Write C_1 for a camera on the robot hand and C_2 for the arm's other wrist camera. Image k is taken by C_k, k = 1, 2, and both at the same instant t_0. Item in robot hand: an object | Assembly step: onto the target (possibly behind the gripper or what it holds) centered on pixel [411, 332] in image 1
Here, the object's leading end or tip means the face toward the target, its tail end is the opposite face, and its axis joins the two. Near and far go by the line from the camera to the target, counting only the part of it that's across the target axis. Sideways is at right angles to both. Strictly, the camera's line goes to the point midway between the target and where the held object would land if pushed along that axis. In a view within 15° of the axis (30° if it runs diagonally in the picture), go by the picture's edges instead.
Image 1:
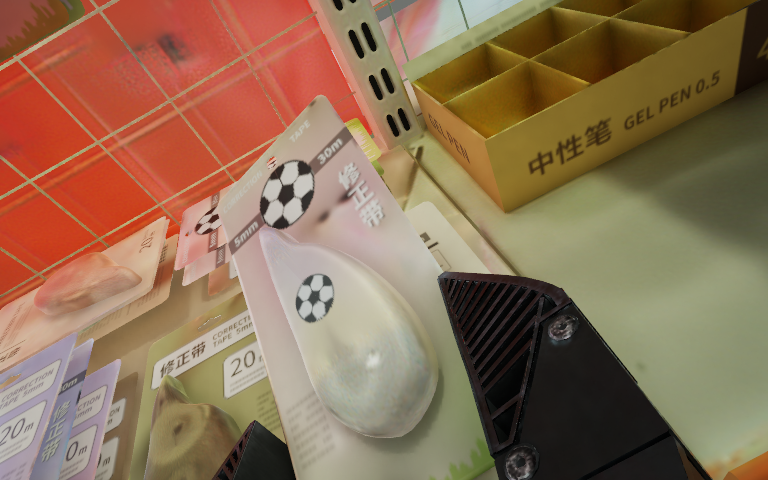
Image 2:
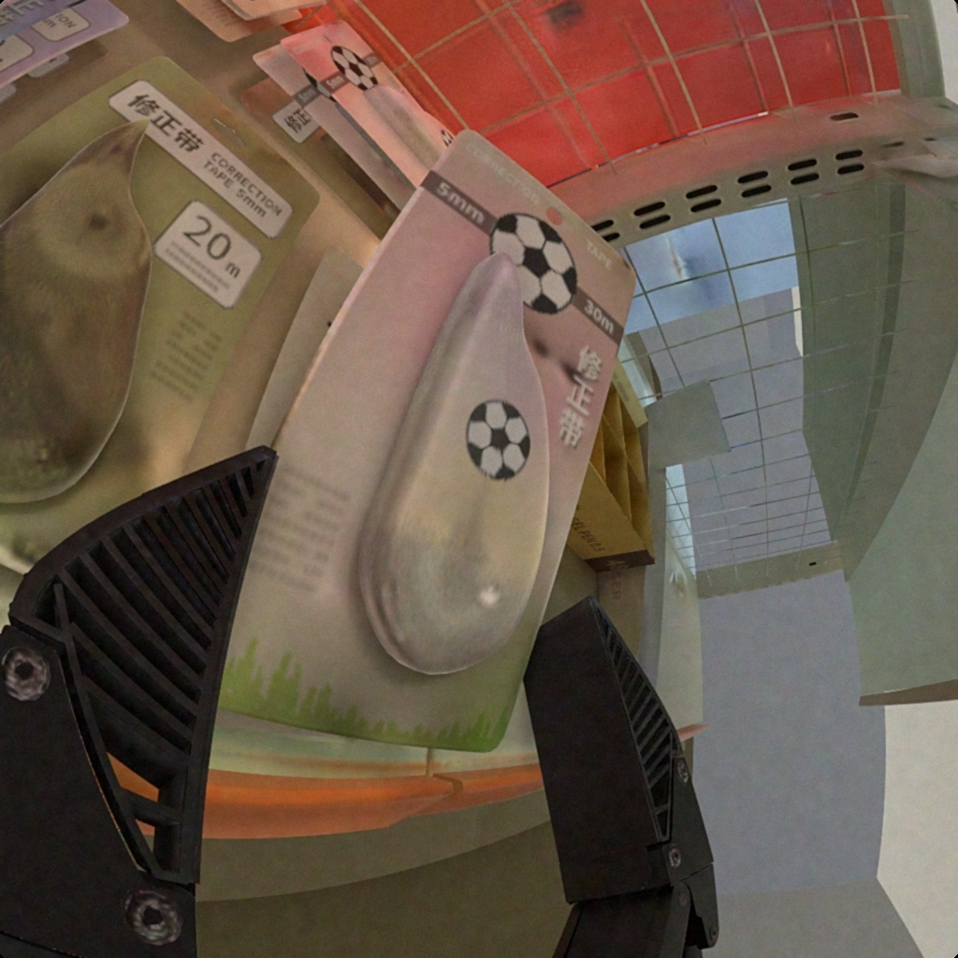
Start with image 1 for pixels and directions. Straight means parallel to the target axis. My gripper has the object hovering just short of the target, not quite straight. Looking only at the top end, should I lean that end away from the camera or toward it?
Away from the camera.
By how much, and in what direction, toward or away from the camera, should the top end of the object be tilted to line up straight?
15.3° away from the camera
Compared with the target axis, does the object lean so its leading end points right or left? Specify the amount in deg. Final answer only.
19.8° right
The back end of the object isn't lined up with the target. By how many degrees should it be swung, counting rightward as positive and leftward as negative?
+19.8°
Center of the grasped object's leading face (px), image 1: (328, 281)
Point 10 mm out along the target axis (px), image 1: (403, 320)
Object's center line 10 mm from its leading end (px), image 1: (311, 275)
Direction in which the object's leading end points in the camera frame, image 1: [0.52, 0.30, 0.80]
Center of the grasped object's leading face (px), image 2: (478, 406)
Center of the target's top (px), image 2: (376, 481)
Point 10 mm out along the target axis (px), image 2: (399, 474)
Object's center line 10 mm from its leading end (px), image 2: (503, 398)
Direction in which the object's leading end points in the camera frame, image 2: [-0.58, 0.05, 0.81]
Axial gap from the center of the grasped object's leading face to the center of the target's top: 50 mm
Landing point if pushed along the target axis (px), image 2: (340, 454)
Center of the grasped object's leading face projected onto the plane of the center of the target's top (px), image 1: (379, 348)
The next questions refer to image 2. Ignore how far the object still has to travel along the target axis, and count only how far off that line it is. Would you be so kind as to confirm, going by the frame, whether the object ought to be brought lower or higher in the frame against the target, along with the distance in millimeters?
Lower, 11 mm
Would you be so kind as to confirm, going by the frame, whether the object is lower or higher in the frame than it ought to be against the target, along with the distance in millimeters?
Higher, 11 mm
